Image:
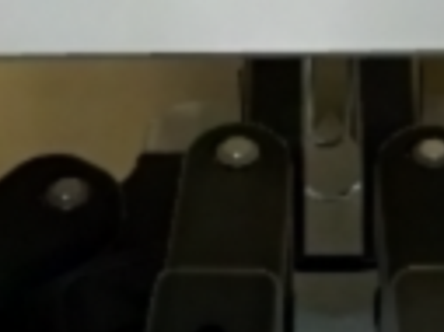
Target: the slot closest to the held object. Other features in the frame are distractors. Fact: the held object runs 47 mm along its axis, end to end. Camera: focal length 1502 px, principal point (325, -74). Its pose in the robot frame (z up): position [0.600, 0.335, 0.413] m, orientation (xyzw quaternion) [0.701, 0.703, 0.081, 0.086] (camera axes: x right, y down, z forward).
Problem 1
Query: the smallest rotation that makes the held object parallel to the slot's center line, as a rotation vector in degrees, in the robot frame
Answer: [0, -9, 0]

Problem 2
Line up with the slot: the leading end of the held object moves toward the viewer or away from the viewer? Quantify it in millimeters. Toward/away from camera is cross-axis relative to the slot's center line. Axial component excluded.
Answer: 2.7 mm away

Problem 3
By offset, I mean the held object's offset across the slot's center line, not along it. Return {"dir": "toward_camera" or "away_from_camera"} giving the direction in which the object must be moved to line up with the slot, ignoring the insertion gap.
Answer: {"dir": "away_from_camera"}

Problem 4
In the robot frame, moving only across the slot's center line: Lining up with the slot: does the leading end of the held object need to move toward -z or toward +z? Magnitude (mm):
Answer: 2.7 mm -z

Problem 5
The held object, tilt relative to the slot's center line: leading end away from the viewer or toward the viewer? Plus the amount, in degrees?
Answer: 9° away

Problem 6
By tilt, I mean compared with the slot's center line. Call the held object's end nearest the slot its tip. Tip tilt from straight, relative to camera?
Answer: 9° away from the camera.

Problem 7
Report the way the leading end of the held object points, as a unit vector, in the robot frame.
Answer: [0.99, 0.00, -0.15]

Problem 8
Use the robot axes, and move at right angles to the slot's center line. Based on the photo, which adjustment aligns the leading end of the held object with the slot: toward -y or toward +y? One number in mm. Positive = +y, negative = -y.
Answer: 0.3

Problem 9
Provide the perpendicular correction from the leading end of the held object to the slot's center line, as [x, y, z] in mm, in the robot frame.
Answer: [0.0, 0.3, -2.7]

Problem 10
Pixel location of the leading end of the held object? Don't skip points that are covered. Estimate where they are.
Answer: (331, 202)

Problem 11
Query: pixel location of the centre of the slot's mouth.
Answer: (333, 263)

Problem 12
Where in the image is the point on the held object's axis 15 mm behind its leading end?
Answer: (332, 113)

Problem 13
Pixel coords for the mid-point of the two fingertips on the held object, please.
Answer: (331, 24)

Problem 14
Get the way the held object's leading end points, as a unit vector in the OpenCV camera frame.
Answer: [0.00, 0.93, 0.38]

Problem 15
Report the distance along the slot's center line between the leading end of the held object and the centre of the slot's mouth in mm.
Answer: 11.0 mm

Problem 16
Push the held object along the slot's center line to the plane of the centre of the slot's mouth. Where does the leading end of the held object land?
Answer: (331, 271)

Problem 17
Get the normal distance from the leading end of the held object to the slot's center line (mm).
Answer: 2.7
